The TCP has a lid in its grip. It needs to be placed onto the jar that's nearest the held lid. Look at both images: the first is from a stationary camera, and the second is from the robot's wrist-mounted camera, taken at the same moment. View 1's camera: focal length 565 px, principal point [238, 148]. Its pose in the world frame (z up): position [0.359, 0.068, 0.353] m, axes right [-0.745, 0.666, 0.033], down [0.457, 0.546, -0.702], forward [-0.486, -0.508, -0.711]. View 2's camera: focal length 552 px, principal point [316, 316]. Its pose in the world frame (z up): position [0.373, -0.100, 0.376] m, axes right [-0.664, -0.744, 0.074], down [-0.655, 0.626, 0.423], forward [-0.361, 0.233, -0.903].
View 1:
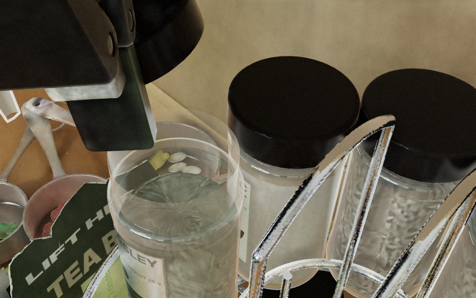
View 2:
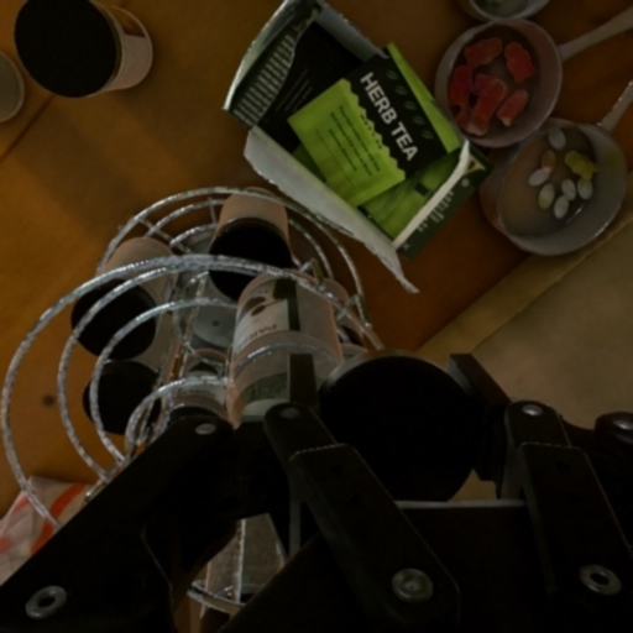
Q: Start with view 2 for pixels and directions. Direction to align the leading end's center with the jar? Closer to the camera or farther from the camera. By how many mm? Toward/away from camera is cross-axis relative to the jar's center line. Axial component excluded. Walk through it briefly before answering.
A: View 2: leading end at [387, 426], jar at [289, 400]
View 1: leading end at [137, 43], jar at [176, 183]
Let g be the gap along the axis, d the offset away from view 2's camera, and s the offset to the right in view 2
s ≈ 28.5 mm
In view 2 it looks 9.0 mm out along the axis: 0.56 g + 0.82 d - 0.11 s = 9.0
In view 1 it looks -9.1 mm across the axis (right is positive): 1.0 d - 0.03 s = -9.1
Solving: g = 33.7 mm, d = -8.2 mm
=> 8.2 mm farther
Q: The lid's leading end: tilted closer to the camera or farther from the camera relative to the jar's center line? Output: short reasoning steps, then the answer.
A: Leading end at [387, 426]
10 mm back along its center line: [393, 438]
If it were straight, that would be at [394, 449]
The difference has a component of 10.0 px closer to the camera
At about 3.01 px/mm, that's 10.0 / 3.01 = 3.3 mm
Its tail end leans asin(3.3 / 10) = 19° that way, so its leading end points farther from the camera
=> Farther
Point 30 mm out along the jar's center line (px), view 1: [171, 112]
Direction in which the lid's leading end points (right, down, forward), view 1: [0.30, 0.65, 0.70]
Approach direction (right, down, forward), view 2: [-0.07, -0.42, 0.90]
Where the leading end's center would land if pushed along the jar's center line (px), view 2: [368, 365]
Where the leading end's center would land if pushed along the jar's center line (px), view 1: [146, 124]
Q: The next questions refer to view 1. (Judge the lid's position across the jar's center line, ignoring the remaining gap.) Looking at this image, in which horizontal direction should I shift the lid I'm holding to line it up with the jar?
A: To the right.
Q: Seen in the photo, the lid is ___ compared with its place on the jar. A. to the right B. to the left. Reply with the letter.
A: B
